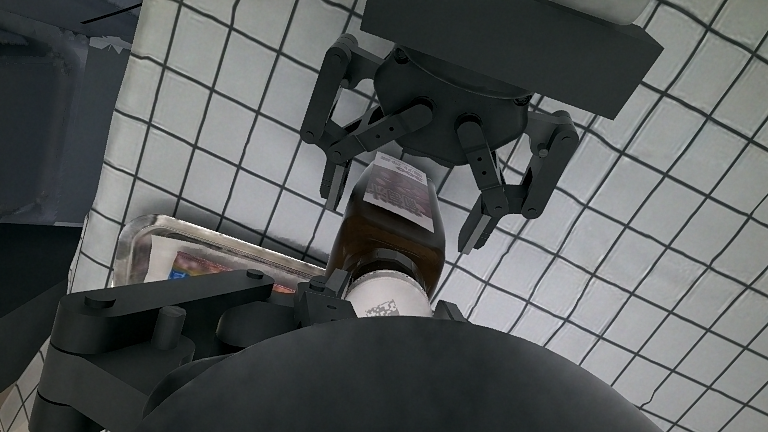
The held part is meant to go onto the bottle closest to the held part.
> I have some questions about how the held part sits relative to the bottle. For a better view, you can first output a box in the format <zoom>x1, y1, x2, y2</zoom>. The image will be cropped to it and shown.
<zoom>280, 240, 470, 430</zoom>
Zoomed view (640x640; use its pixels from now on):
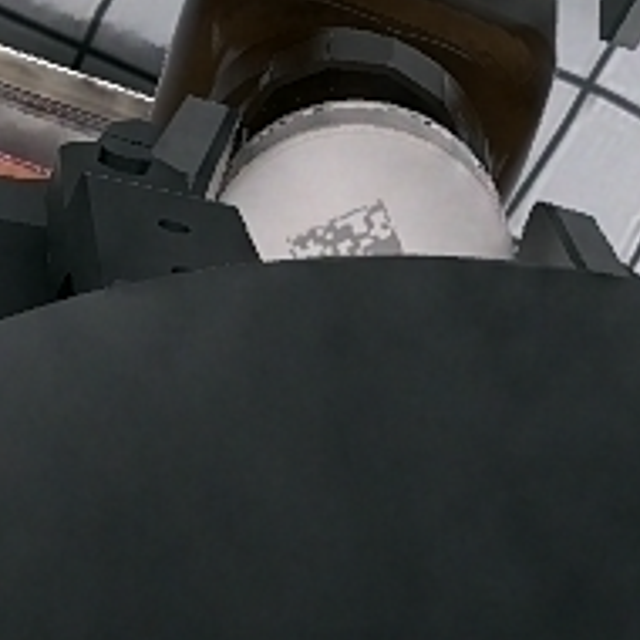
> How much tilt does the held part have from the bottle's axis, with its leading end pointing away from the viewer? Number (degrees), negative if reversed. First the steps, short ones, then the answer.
If it were straight, the held part would be seen about 32° from end-on
It's seen about 15° from end-on
Its back end leans 32 - 15 = 17° toward the viewer, so its leading end points away from the viewer
Final answer: 17
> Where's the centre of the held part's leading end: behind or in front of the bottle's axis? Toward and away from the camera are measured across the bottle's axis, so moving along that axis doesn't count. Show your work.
Leading end at x=354, y=253, bottle at x=347, y=167
Gap along the axis ≈ 18.3 mm
Pushed straight on, it lands at x=363, y=180
Its miss has a component of 11.2 px away from the viewer
Scale that way ≈ 6.47 px/mm
Offset = 11.2 / 6.47 = 1.7 mm
Final answer: Behind
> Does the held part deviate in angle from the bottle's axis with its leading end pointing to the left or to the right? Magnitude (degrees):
3 degrees left
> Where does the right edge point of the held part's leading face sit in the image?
x=508, y=273
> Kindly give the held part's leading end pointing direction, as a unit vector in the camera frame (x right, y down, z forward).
[-0.01, -0.04, 1.00]
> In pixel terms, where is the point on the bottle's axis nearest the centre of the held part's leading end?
x=337, y=239
